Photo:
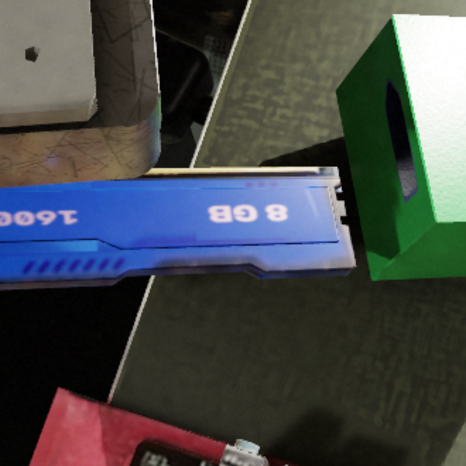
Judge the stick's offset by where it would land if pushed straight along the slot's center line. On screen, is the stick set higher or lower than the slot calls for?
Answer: lower
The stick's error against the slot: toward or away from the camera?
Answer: Toward
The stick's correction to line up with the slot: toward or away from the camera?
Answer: Away
